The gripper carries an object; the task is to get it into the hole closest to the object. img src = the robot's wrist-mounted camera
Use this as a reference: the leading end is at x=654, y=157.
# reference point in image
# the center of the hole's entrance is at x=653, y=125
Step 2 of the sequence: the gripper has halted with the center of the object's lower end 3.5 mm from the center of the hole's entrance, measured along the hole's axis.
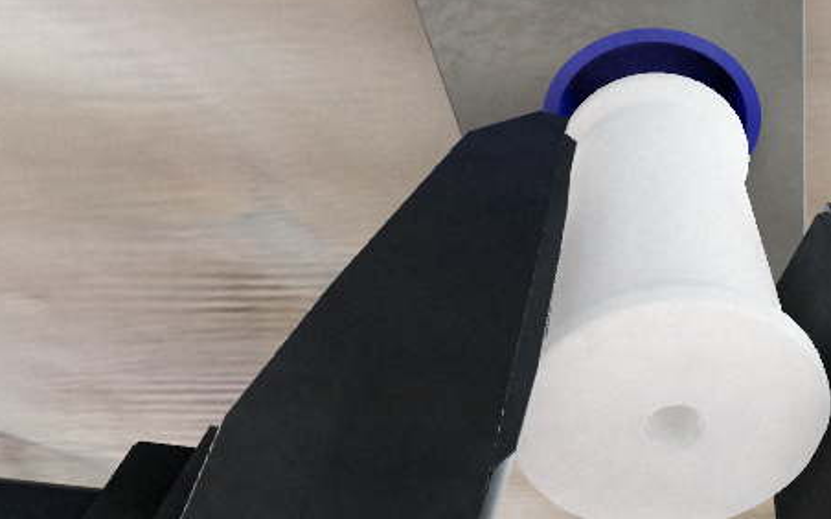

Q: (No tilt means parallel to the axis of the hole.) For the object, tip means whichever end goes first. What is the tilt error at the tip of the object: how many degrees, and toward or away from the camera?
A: 8° away from the camera
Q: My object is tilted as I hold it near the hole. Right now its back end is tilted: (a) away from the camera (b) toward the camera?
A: b
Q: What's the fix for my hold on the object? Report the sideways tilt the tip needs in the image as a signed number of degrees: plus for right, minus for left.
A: 2°
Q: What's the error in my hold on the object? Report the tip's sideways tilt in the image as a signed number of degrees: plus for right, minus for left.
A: -2°
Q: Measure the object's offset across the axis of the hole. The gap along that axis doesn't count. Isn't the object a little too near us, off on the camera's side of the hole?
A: No
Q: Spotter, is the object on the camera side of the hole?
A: No
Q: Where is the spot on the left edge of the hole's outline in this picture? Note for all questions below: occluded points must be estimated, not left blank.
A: x=557, y=125
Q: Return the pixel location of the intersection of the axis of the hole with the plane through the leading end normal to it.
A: x=652, y=138
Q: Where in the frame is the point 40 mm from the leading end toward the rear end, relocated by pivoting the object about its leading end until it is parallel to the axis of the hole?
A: x=653, y=388
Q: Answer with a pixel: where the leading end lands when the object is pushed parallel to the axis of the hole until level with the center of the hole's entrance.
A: x=654, y=144
